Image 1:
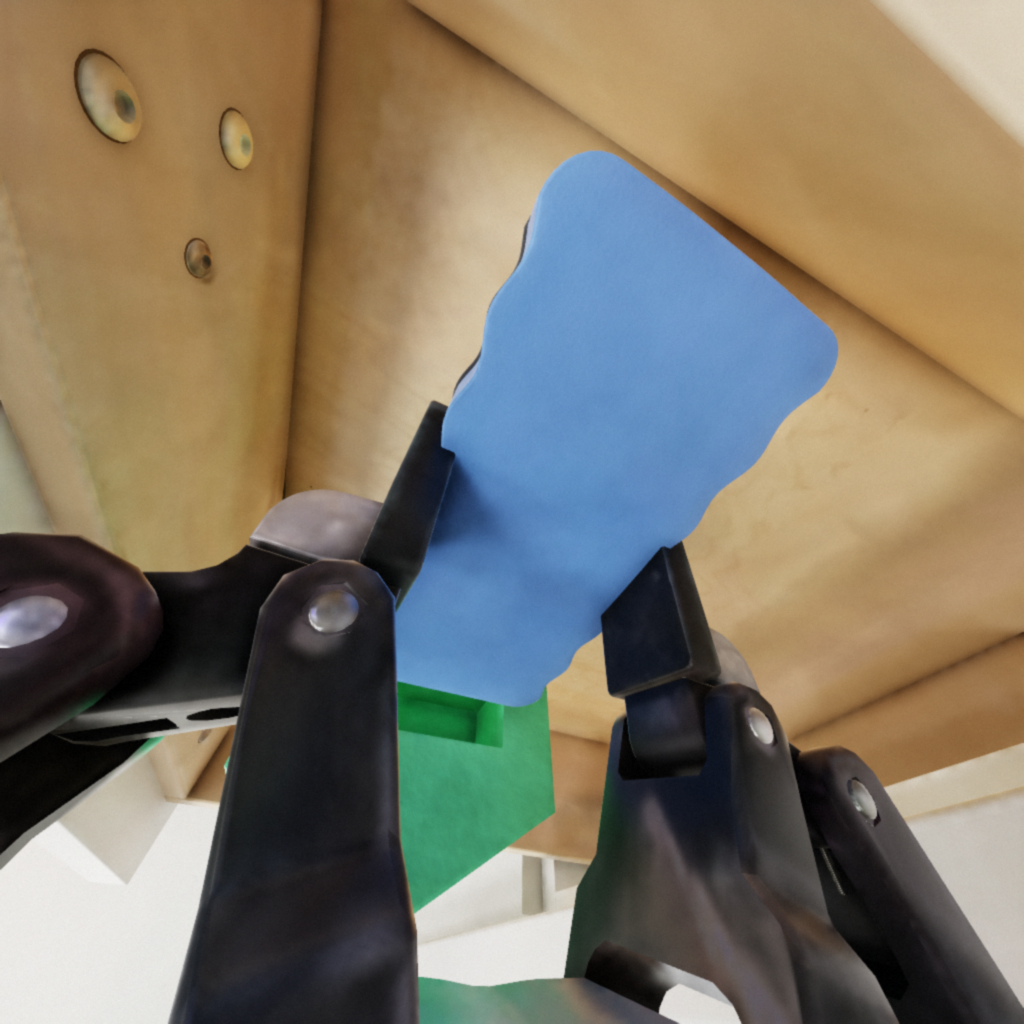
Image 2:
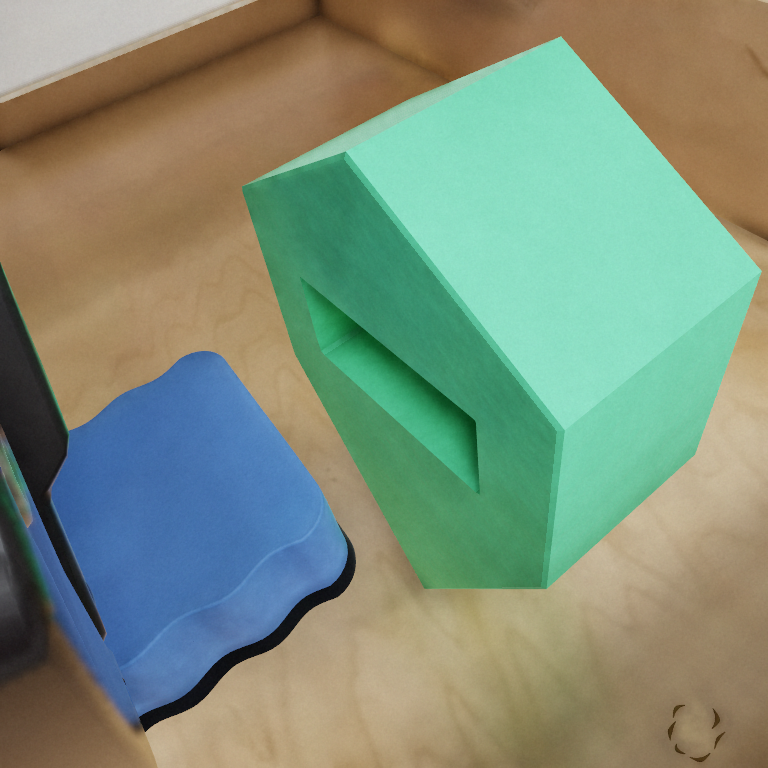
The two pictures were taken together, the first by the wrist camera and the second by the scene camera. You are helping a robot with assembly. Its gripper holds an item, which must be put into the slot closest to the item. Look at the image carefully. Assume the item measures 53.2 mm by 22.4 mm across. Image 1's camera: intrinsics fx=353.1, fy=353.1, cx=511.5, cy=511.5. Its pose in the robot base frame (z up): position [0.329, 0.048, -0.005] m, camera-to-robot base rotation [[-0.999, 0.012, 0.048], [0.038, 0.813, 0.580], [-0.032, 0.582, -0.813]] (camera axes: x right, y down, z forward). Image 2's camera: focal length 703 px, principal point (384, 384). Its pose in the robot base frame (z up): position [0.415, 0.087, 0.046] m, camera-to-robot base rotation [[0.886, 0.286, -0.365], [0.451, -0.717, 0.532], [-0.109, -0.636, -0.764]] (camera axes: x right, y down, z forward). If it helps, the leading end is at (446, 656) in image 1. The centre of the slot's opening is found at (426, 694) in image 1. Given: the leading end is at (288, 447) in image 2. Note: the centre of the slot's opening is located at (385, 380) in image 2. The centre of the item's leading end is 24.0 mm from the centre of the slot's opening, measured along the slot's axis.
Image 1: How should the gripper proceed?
Swing the item's rear end 3° left and 7° towards the camera, pivoting on its leading end. Then guide it straight in.
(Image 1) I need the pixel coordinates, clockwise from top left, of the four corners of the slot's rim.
(355, 642), (504, 676), (502, 748), (324, 716)
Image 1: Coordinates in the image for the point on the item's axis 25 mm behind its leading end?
(481, 599)
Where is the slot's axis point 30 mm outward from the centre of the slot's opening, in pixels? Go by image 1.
(452, 645)
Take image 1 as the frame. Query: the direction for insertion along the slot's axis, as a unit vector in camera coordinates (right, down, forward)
[-0.38, 0.75, 0.55]
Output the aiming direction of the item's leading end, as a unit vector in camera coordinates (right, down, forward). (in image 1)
[-0.45, 0.77, 0.44]
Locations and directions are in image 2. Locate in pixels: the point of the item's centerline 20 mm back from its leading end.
(199, 508)
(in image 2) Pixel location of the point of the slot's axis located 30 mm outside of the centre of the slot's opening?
(262, 465)
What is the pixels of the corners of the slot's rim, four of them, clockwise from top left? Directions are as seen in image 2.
(299, 275), (476, 421), (479, 496), (320, 351)
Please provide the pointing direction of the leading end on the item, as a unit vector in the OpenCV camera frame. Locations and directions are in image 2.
[0.81, -0.55, 0.21]
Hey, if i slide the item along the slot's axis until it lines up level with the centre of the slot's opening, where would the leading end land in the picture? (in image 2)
(385, 380)
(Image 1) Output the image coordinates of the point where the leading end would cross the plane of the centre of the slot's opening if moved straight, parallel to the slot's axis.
(426, 694)
